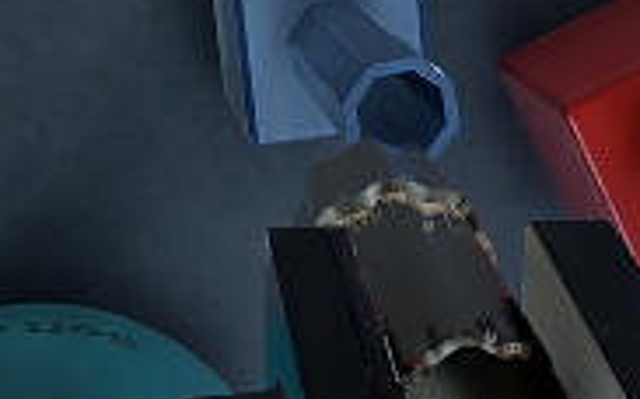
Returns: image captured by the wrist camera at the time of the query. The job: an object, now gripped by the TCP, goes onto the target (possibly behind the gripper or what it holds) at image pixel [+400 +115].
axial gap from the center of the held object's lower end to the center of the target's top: 21.4 mm
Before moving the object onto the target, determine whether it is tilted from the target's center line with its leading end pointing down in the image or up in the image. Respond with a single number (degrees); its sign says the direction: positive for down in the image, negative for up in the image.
-5
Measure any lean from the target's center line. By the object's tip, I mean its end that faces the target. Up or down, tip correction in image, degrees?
Down 5°
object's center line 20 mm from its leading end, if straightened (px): [409, 268]
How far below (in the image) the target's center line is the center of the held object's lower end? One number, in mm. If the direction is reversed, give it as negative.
6.4
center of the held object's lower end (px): [373, 216]
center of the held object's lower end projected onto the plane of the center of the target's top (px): [341, 170]
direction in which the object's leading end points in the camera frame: [0.03, -0.32, 0.95]
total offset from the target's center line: 9.1 mm
